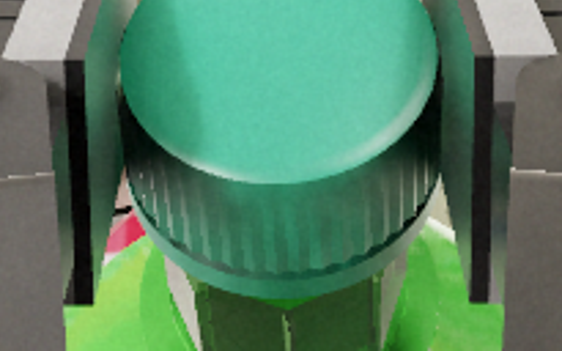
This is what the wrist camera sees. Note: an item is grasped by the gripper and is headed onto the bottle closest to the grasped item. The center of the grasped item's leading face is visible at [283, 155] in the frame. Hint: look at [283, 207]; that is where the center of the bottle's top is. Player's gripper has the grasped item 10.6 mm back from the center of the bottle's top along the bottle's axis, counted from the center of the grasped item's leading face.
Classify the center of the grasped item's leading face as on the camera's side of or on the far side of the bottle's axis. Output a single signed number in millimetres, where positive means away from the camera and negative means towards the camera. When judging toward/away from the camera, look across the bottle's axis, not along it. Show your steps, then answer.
Leading end at [283, 155], bottle at [283, 207]
Gap along the axis ≈ 10.6 mm
Pushed straight on, it lands at [288, 219]
Its miss has a component of 12.9 px towards the camera
Scale that way ≈ 8.34 px/mm
Offset = 12.9 / 8.34 = 1.5 mm
Answer: -1.5
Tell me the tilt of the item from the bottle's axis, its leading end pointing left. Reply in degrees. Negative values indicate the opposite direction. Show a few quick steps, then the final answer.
Leading end at [283, 155]
10 mm back along its center line: [280, 89]
If it were straight, that would be at [279, 89]
The difference has a component of 0.6 px right
At about 10.46 px/mm, that's 0.6 / 10.46 = 0.1 mm
Its top leans asin(0.1 / 10) = 1° that way, so its leading end points left
Answer: +1
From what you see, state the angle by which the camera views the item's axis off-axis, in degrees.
37
